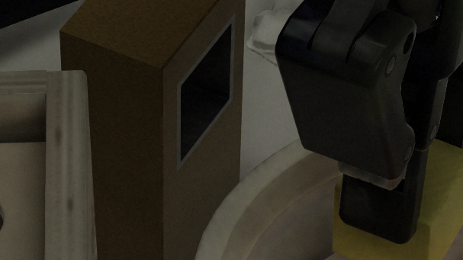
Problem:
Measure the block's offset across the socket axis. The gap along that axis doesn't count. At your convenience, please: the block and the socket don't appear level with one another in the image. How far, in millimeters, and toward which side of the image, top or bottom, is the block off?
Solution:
Toward the bottom, 9.6 mm
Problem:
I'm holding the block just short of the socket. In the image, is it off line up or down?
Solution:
down
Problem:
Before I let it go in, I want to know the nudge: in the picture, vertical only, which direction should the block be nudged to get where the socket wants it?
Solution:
Up
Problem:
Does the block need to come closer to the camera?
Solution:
No.
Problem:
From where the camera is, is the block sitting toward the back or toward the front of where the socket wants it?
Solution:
front
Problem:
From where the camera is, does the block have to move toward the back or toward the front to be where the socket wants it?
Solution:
back
